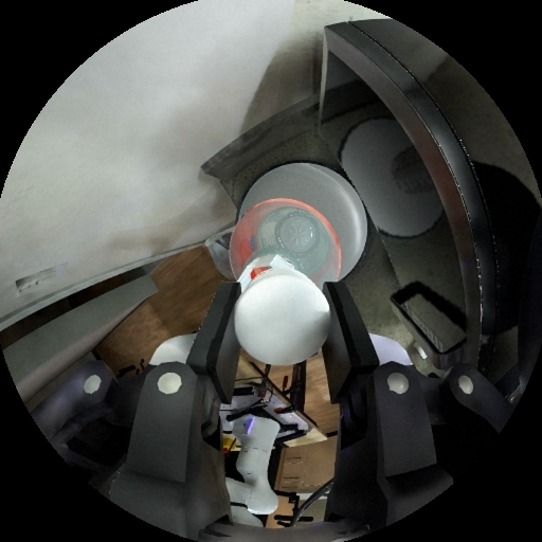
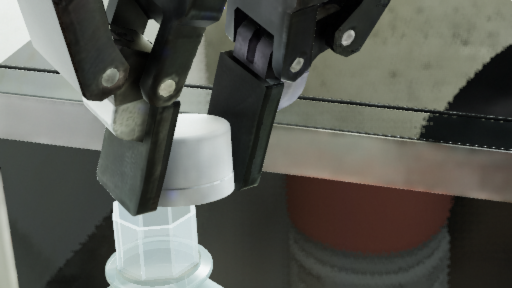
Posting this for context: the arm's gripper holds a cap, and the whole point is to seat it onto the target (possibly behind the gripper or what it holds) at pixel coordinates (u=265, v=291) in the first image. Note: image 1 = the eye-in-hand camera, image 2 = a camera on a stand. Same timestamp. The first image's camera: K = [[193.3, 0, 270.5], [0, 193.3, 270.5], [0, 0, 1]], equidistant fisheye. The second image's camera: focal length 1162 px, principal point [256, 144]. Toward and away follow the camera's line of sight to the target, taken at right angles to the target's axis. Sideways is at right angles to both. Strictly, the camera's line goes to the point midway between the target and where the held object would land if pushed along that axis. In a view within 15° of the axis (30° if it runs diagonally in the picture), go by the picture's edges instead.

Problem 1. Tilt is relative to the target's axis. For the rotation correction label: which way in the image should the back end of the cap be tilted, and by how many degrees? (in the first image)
Left, 3°
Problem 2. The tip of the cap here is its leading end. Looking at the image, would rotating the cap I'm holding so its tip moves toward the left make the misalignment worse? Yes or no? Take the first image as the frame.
Yes
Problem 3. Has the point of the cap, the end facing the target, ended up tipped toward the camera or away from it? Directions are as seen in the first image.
Away from it
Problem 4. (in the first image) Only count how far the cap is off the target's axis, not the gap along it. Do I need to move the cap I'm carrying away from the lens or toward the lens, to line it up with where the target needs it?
I need to move it toward the lens.
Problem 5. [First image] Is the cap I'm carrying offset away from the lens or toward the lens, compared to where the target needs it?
It's offset away from the lens.
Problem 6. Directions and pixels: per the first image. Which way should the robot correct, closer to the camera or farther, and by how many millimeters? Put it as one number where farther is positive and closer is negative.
-1 mm
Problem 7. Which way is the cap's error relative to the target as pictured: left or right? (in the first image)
Right
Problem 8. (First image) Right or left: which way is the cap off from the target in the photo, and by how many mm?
Right, 8 mm
